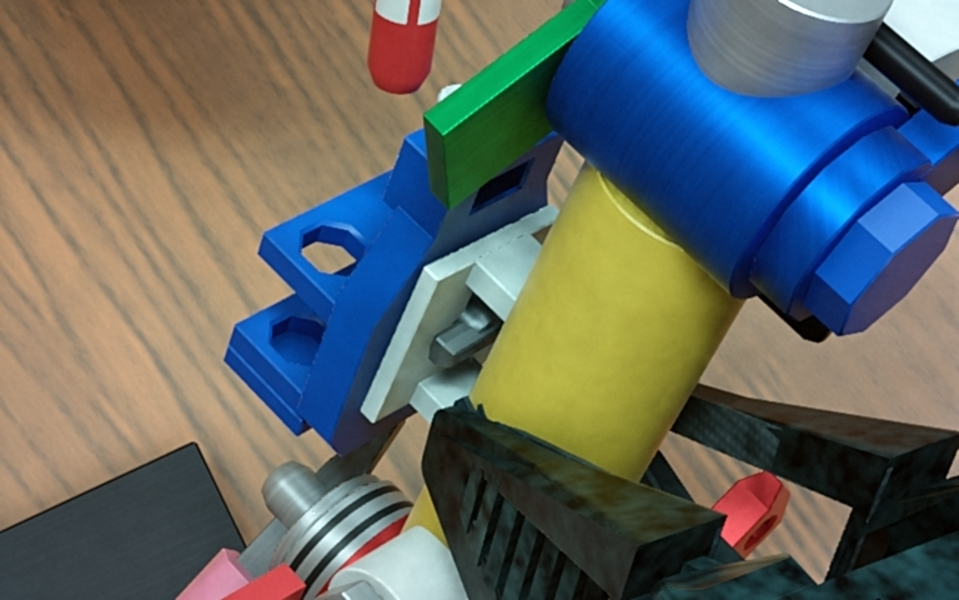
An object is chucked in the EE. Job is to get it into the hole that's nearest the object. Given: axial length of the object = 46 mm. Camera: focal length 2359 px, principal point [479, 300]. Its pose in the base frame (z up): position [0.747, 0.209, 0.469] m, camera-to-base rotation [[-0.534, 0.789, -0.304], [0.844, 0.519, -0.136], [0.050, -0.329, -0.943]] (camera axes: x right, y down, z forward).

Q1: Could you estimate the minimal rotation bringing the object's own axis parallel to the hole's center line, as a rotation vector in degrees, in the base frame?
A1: [-11, 5, -6]
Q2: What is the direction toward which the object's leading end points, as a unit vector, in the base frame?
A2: [0.52, 0.22, -0.83]
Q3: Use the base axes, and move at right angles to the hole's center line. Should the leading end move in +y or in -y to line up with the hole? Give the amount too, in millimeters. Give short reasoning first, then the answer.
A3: Move right ≈ -0.1 mm, along [-0.25, 0.96, -0.13]
Move away from the camera ≈ 0.0 mm, along [-0.85, -0.28, -0.44]
y: -0.1 × 0.96 + 0.0 × -0.28 = -0.1 mm
Answer: -y, 0.1 mm
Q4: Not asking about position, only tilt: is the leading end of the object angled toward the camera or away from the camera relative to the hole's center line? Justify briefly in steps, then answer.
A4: Leading end at [396, 83]
10 mm back along its center line: [405, 20]
If it were straight, that would be at [416, 29]
The difference has a component of 6.4 px away from the camera
At about 4.62 px/mm, that's 6.4 / 4.62 = 1.4 mm
Its rear end leans asin(1.4 / 10) = 8° that way, so its leading end points toward the camera
Answer: toward
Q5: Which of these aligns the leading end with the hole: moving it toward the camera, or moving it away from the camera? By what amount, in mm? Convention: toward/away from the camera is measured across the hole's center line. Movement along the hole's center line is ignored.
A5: 0.0 mm
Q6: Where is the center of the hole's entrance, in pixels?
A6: [334, 248]
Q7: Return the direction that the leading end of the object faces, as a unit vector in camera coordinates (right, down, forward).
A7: [-0.14, 0.80, 0.59]
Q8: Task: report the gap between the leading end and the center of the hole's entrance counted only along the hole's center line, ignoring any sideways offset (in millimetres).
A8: 34.1 mm
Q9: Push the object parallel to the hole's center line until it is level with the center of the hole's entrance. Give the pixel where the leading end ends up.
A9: [335, 248]
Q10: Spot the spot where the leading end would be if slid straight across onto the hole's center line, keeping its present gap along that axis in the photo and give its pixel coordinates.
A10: [395, 82]
